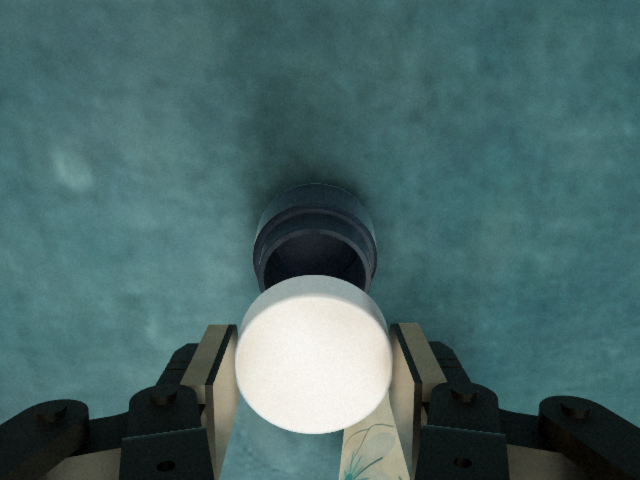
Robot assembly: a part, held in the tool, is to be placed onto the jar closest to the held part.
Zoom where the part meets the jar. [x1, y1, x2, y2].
[160, 120, 420, 380]
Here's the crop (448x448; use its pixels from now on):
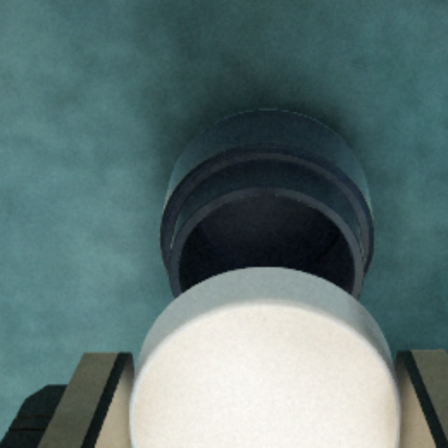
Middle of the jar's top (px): [266, 273]
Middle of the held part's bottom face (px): [265, 385]
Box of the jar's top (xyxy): [168, 186, 364, 354]
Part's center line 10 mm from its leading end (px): [265, 419]
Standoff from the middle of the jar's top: 33.5 mm
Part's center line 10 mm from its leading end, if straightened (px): [264, 427]
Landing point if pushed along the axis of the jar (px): [268, 274]
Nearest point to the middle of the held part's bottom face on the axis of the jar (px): [263, 384]
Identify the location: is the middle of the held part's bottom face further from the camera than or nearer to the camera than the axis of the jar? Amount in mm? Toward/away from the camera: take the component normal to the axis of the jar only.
Further, 0.2 mm
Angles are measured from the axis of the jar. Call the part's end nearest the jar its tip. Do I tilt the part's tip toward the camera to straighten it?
Yes.
